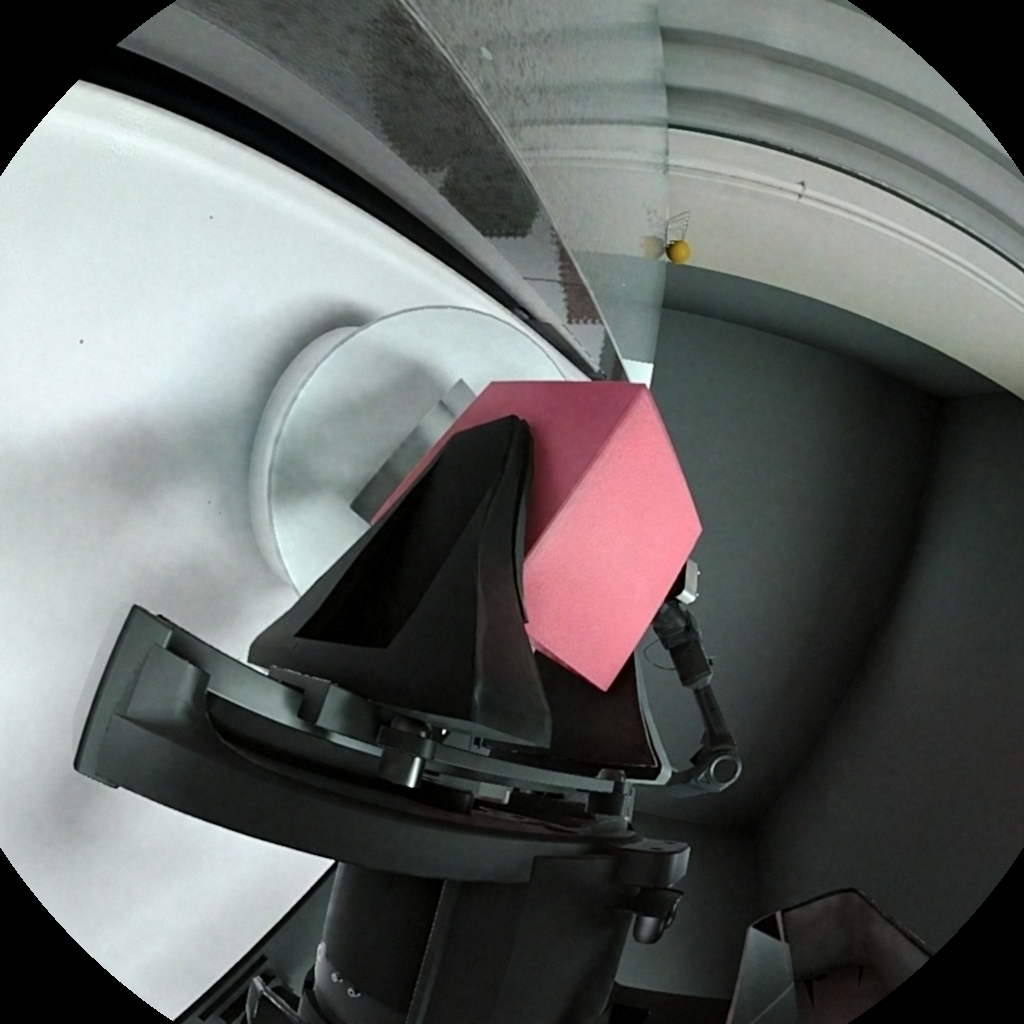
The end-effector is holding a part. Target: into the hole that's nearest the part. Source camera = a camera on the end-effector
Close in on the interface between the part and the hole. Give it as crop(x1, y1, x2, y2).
crop(230, 280, 640, 690)
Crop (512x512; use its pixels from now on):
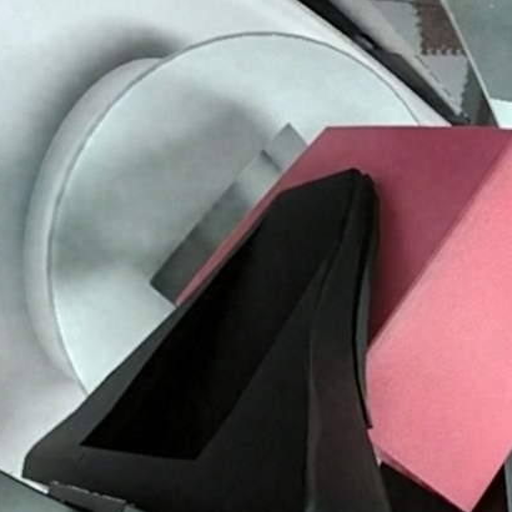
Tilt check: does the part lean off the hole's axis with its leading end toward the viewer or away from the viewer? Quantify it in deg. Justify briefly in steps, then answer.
Leading end at (319, 279)
50 mm back along its center line: (461, 329)
If it were straight, that would be at (453, 321)
The difference has a component of 9.6 px away from the viewer
At about 3.1 px/mm, that's 9.6 / 3.1 = 3.1 mm
Its tail end leans asin(3.1 / 50) = 4° that way, so its leading end points toward the viewer
Answer: 4 deg toward
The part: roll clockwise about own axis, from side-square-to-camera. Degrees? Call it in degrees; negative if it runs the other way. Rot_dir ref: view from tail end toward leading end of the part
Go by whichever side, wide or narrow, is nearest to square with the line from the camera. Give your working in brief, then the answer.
Across its leading end, its midline runs from (253, 367) to (381, 200)
Square to the camera, that would run from (284, 381) to (356, 178)
So it's rolled about 23° clockwise
Answer: 23
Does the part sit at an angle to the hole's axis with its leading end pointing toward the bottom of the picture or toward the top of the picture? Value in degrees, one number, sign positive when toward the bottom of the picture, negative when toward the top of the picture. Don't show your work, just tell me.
-1
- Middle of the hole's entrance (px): (287, 265)
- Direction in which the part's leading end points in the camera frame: [-0.63, -0.22, 0.75]
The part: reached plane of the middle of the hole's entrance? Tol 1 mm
No
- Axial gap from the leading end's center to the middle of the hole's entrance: 18.8 mm
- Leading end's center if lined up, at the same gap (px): (321, 276)
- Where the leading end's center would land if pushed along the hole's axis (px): (286, 269)
